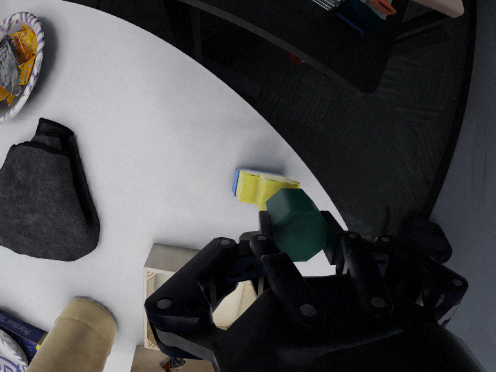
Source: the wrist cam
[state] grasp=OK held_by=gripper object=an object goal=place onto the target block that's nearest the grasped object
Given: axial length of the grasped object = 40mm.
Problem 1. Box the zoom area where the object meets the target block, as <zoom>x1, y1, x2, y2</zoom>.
<zoom>230, 160, 340, 270</zoom>
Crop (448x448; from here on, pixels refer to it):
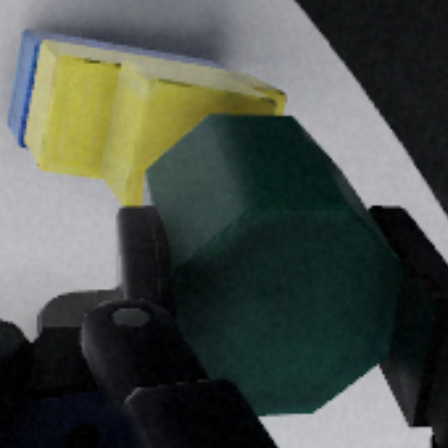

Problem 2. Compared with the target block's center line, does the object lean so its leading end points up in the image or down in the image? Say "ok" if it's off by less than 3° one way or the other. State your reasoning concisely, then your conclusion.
Leading end at (240, 207)
30 mm back along its center line: (270, 286)
If it were straight, that would be at (301, 262)
The difference has a component of 22.9 px down in the image
At about 5.82 px/mm, that's 22.9 / 5.82 = 3.9 mm
Its rear end leans asin(3.9 / 30) = 7° that way, so its leading end points up in the image
Answer: up

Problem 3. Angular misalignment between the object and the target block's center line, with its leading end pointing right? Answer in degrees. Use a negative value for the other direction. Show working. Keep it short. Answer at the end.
Leading end at (240, 207)
30 mm back along its center line: (270, 286)
If it were straight, that would be at (301, 262)
The difference has a component of 27.3 px left
At about 5.79 px/mm, that's 27.3 / 5.79 = 4.7 mm
Its rear end leans asin(4.7 / 30) = 9° that way, so its leading end points right
Answer: 9

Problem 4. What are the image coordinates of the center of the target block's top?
(202, 155)

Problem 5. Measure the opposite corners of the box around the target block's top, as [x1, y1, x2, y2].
[120, 76, 281, 229]

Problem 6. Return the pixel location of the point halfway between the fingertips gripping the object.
(258, 254)

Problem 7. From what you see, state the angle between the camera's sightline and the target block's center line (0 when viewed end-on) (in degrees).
23

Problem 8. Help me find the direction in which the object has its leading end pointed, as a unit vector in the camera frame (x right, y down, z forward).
[-0.02, -0.33, 0.94]

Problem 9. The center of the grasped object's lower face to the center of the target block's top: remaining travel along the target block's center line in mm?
32.5 mm

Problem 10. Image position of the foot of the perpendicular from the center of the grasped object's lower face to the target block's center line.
(253, 198)

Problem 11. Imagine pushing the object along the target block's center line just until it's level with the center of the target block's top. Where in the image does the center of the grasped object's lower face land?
(190, 163)
